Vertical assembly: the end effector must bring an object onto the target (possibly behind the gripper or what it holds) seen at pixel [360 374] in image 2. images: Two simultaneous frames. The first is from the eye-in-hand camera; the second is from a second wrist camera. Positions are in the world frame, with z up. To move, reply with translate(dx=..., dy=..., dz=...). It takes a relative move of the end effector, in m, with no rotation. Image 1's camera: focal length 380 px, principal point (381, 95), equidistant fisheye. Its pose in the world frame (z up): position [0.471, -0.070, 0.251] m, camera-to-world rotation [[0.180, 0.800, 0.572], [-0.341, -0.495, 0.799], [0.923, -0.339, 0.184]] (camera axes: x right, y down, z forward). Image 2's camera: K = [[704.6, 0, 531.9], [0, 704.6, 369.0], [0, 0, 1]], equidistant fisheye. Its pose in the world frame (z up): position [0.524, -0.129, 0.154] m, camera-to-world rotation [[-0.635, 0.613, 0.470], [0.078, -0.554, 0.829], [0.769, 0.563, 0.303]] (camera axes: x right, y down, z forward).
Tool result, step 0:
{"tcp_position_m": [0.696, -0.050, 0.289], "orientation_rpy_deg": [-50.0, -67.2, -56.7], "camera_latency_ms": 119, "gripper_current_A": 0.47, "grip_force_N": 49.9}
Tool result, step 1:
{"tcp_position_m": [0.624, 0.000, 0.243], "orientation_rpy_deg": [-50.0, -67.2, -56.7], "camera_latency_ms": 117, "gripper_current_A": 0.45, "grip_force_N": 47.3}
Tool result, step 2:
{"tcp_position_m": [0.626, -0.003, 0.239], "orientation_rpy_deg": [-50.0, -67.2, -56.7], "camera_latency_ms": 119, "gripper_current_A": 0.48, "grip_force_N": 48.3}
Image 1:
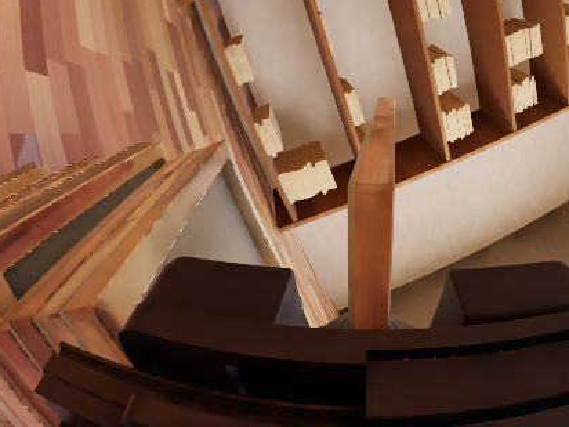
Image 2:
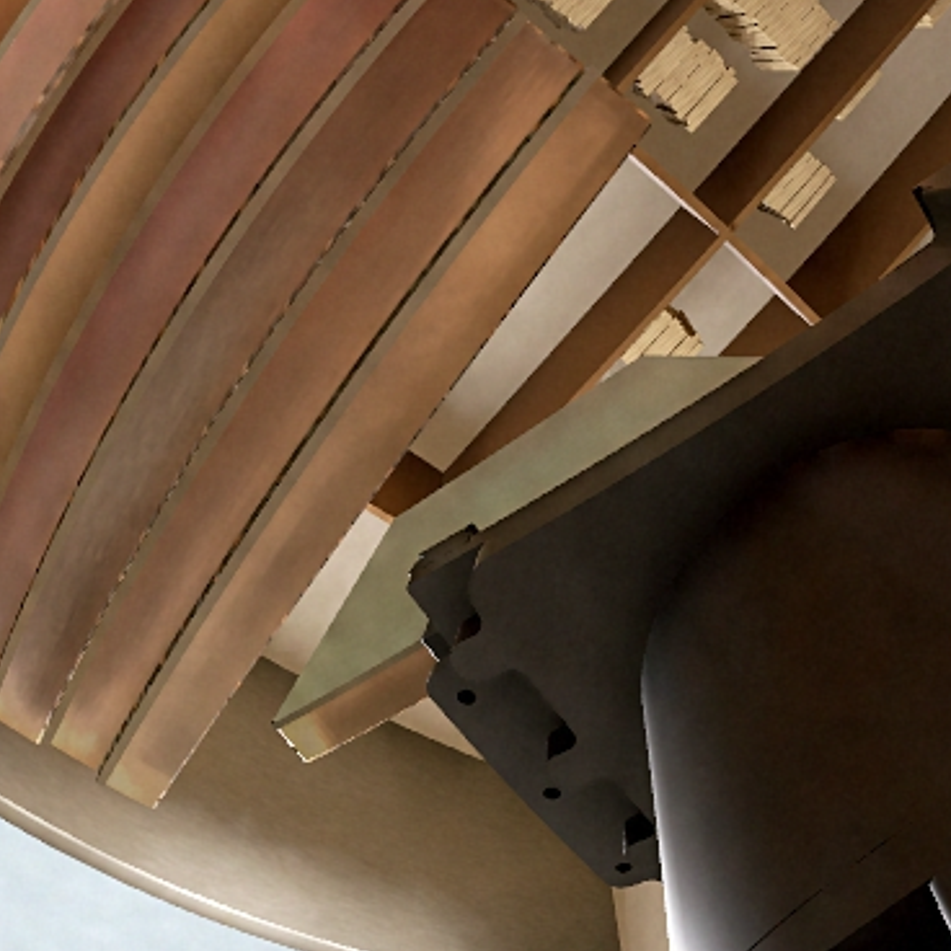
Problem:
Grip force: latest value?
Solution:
48.3 N
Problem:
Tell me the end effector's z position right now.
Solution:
0.239
